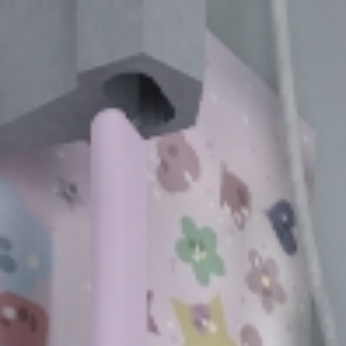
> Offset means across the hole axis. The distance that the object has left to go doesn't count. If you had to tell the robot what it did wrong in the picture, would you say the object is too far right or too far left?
I'd say it's too far left.
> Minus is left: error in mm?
-4.2 mm
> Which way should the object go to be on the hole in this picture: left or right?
right
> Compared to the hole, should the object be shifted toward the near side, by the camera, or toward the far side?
Toward the far side, 2.6 mm.
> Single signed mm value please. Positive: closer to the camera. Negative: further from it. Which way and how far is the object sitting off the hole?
2.6
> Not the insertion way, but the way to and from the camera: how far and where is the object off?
2.6 mm too close to the camera
